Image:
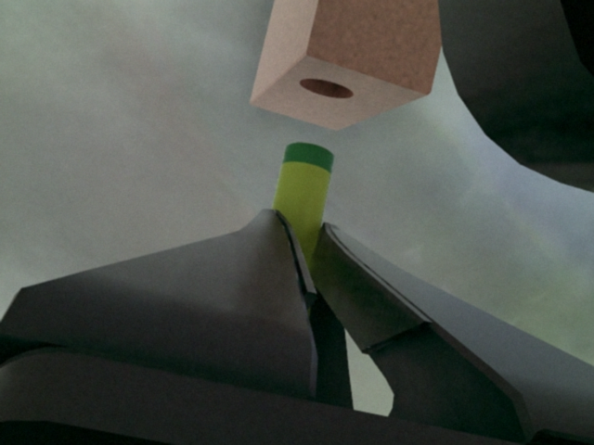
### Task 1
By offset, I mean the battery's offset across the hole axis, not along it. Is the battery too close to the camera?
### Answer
Yes.

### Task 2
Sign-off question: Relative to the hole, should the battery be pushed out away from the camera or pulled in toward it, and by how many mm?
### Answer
Out away from the camera, 1.8 mm

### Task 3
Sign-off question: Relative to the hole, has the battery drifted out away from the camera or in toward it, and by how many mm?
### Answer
In toward the camera, 1.8 mm

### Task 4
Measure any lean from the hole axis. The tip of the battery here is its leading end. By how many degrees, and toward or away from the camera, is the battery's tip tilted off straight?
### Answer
10 degrees, away from the camera.

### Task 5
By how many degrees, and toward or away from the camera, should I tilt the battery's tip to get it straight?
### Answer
10 degrees, toward the camera.

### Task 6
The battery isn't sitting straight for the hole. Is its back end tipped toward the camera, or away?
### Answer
Toward
